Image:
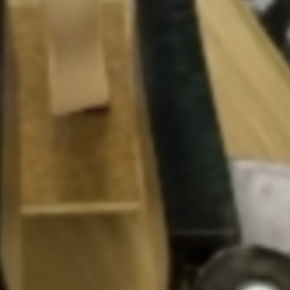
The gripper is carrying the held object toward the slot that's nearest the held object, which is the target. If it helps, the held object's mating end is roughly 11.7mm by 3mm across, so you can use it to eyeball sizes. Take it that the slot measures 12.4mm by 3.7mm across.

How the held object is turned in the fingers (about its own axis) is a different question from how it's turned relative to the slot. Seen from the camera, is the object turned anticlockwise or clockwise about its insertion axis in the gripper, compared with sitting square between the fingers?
Anticlockwise
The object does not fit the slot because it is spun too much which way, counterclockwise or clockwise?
counterclockwise
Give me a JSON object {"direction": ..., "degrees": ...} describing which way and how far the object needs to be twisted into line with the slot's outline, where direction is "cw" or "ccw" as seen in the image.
{"direction": "cw", "degrees": 13}
